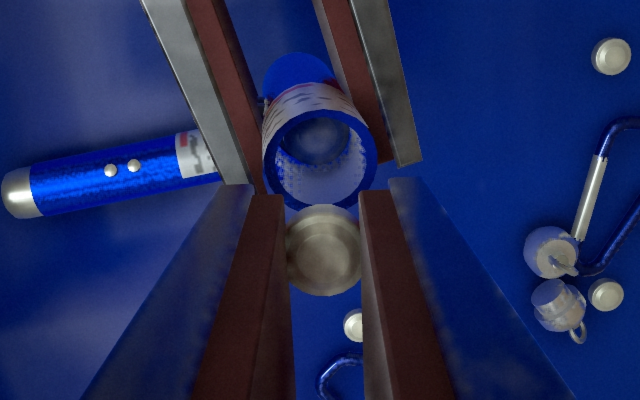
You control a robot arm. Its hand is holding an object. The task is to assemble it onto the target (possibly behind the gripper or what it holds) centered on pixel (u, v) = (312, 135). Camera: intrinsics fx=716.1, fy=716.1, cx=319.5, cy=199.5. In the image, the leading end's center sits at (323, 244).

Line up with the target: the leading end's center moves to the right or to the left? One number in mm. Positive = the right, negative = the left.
0.0

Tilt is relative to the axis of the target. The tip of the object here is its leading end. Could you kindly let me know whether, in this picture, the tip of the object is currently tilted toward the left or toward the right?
The tip is tilted toward the right.

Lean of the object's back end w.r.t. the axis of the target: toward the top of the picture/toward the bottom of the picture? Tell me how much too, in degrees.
down, 0.2 degrees

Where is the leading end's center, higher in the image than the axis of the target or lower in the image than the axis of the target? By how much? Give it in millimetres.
lower, 6.0 mm

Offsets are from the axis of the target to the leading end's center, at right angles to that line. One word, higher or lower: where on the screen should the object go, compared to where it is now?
higher

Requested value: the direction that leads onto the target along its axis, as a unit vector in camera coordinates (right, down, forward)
[-0.06, -0.31, 0.95]

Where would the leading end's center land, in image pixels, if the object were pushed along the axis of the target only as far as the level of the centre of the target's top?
(312, 178)
